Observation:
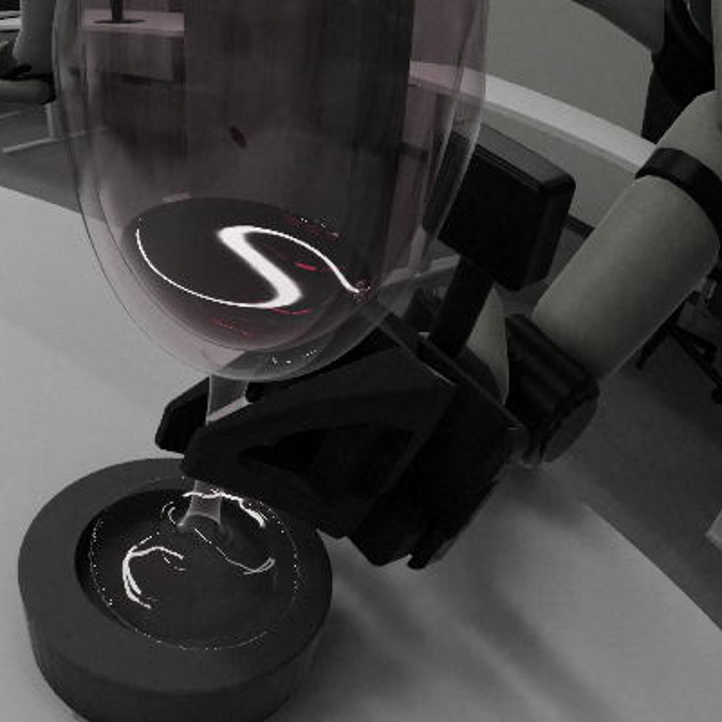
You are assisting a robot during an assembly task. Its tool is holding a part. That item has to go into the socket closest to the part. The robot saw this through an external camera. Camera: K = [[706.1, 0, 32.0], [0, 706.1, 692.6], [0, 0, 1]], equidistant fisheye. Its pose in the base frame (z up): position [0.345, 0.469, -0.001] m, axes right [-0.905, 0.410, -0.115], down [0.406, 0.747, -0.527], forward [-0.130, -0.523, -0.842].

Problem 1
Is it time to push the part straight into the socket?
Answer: Not yet. Tilt the part's top 4° left and 6° farther from the camera, pivoting on its lower end. Shift the part 6.7 mm left and 7.4 mm farther from the camera. Then push it straight in.
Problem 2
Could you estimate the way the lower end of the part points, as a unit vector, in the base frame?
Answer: [-0.01, -0.13, -0.99]
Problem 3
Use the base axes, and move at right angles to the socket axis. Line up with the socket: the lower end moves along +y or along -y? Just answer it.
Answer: -y
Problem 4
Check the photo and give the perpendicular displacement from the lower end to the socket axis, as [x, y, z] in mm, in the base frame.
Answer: [1.1, -9.9, 0.0]
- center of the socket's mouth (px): (176, 557)
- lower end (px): (194, 560)
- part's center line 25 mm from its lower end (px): (203, 514)
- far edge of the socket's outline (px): (181, 489)
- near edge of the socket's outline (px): (168, 639)
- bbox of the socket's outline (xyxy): [74, 489, 276, 639]
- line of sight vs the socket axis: 43°
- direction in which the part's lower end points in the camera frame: [0.07, 0.42, 0.90]
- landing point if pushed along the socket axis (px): (193, 573)
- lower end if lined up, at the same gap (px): (177, 543)
